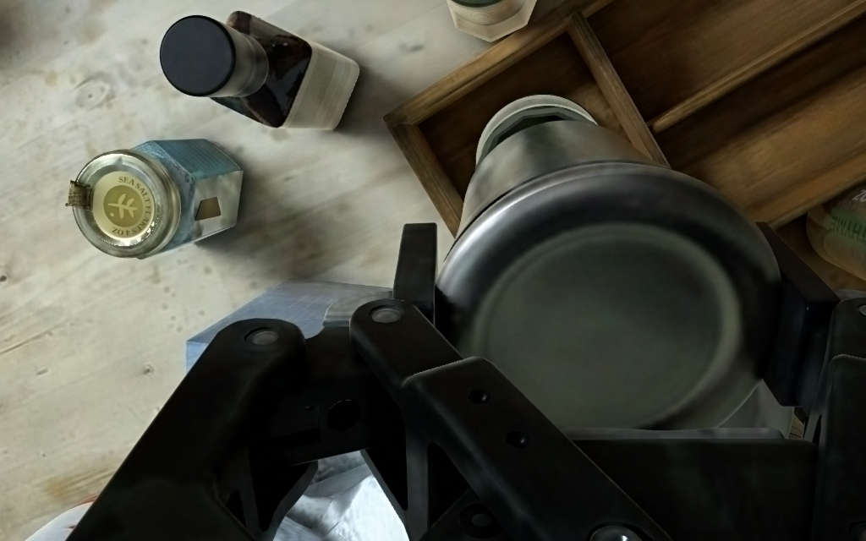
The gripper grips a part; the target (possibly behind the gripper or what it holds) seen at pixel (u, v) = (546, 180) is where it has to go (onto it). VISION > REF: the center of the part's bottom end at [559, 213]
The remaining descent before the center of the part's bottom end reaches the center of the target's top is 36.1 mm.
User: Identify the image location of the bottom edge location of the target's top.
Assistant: [544, 251]

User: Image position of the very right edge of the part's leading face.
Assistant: [656, 210]

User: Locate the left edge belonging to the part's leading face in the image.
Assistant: [462, 215]

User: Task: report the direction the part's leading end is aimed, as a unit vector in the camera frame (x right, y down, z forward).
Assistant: [0.01, -0.45, 0.90]

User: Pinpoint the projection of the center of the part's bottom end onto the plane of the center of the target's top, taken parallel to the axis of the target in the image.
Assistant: [555, 201]

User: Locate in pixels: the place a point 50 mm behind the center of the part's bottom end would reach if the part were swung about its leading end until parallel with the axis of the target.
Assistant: [567, 239]

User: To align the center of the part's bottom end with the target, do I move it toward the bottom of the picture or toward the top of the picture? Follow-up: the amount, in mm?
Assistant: Up, 6 mm

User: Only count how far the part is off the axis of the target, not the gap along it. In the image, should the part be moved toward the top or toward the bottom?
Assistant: Top

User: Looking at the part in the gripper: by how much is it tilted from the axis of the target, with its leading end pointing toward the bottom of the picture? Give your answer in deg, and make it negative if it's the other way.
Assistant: -16

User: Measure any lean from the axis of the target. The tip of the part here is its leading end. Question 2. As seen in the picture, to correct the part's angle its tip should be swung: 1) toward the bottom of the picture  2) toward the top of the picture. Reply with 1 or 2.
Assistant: 1

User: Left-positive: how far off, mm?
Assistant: -3 mm

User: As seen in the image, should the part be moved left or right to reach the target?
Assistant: Left

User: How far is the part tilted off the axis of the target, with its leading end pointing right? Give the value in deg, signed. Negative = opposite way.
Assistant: -7

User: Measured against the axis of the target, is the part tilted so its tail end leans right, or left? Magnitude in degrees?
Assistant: Right, 7°
